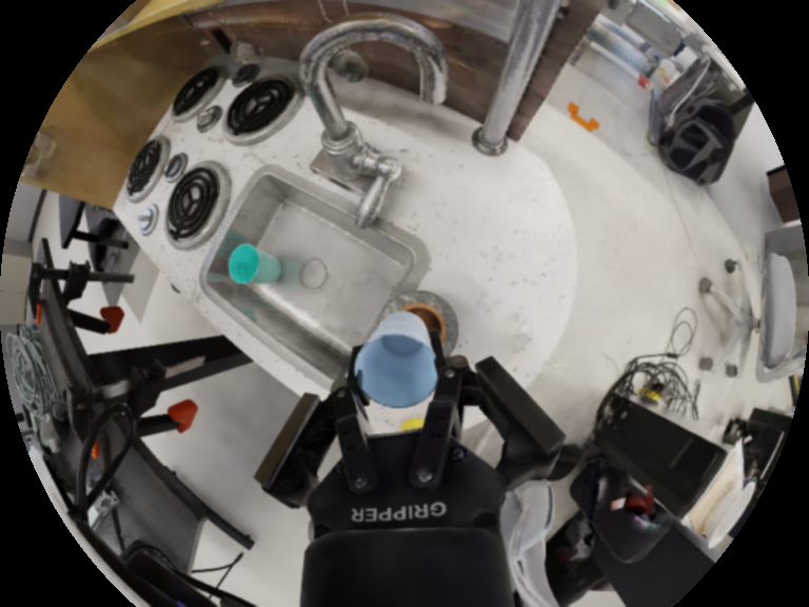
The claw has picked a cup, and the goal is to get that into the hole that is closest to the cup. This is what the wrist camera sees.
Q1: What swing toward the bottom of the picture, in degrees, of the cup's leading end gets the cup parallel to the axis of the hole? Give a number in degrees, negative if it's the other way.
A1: 14

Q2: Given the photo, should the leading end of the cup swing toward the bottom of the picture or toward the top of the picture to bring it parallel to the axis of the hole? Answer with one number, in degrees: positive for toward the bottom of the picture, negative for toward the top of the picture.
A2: 14

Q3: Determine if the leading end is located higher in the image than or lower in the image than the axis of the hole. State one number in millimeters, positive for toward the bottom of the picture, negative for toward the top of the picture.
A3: 0.6

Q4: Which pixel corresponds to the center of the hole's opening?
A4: [418, 330]

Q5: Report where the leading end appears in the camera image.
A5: [403, 334]

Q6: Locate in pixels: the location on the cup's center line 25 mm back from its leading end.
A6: [401, 346]

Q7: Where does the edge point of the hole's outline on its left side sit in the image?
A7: [395, 330]

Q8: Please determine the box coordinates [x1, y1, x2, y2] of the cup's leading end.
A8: [379, 310, 427, 356]

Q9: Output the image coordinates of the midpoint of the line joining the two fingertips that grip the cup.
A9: [398, 343]

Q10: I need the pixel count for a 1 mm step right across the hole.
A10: 1.1

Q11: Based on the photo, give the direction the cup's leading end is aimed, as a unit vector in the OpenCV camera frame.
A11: [0.05, -0.23, 0.97]

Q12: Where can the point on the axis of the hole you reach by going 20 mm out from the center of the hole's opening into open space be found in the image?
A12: [418, 332]

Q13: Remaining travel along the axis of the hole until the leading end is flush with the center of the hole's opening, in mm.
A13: Can't tell exactly from nearly end-on: about 7 to 32 mm. A side view would settle it.

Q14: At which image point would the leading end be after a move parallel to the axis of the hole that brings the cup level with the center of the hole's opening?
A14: [404, 331]

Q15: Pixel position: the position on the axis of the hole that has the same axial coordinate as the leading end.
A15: [418, 333]

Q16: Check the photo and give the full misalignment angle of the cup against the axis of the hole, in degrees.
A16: 14°
